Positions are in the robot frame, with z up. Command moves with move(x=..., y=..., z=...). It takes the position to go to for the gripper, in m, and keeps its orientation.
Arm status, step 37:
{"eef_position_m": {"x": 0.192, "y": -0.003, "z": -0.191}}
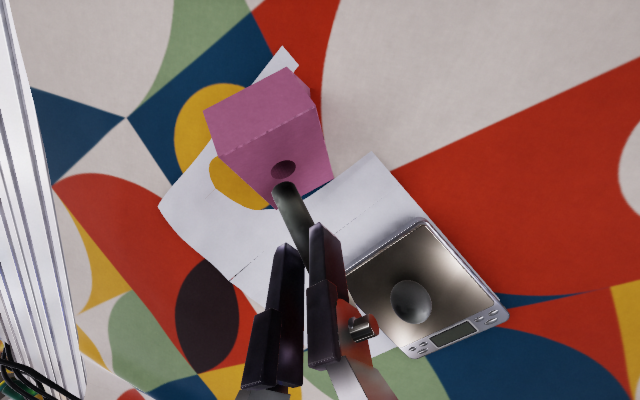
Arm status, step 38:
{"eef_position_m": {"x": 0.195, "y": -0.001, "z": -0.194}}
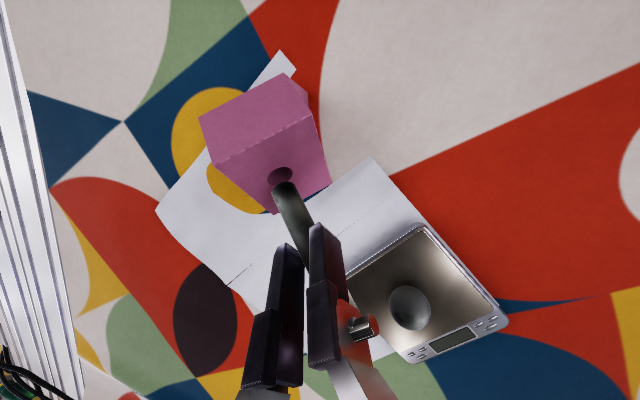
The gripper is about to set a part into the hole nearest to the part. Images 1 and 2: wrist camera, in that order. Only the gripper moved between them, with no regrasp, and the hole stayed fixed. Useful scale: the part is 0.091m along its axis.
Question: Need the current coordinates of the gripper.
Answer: {"x": 0.195, "y": -0.001, "z": -0.194}
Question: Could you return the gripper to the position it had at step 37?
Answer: move(x=0.192, y=-0.003, z=-0.191)
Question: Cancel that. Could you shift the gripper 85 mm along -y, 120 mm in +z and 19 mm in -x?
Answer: move(x=0.176, y=-0.086, z=-0.074)
